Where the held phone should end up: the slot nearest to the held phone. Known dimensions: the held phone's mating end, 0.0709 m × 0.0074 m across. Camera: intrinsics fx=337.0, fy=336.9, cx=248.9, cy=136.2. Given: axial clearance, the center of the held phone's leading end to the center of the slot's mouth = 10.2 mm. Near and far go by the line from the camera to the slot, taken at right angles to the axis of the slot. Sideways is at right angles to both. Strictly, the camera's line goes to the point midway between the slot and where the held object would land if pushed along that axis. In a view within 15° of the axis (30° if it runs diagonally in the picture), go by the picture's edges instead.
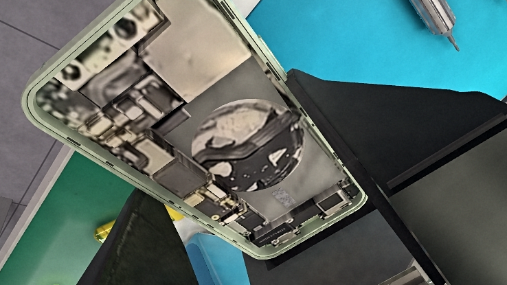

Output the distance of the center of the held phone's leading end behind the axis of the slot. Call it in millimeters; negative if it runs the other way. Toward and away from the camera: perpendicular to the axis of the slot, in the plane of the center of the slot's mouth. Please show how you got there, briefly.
Leading end at (314, 228), slot at (317, 233)
Gap along the axis ≈ 10.2 mm
Pushed straight in, it lands at (321, 235)
Its miss has a component of 3.8 px toward the viewer
Scale that way ≈ 1.58 px/mm
Offset = 3.8 / 1.58 = 2.4 mm
Answer: -2.4

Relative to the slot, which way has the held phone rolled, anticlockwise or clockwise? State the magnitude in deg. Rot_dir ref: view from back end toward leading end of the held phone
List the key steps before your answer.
Across its leading end, its midline runs from (270, 253) to (360, 201)
Matched to the slot, that would run from (270, 254) to (360, 200)
So it's rolled about 1° clockwise
Answer: 1° clockwise

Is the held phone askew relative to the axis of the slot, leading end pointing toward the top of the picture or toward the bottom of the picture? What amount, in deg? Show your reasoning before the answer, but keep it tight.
Leading end at (314, 228)
50 mm back along its center line: (268, 186)
If it were straight, that would be at (269, 185)
The difference has a component of 2.2 px toward the bottom of the picture
At about 2.19 px/mm, that's 2.2 / 2.19 = 1.0 mm
Its back end leans asin(1.0 / 50) = 1° that way, so its leading end points toward the top of the picture
Answer: 1° up

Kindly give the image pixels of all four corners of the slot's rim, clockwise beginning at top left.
(263, 257), (369, 194), (378, 207), (267, 271)

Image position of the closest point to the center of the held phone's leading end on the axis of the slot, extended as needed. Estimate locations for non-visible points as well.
(310, 226)
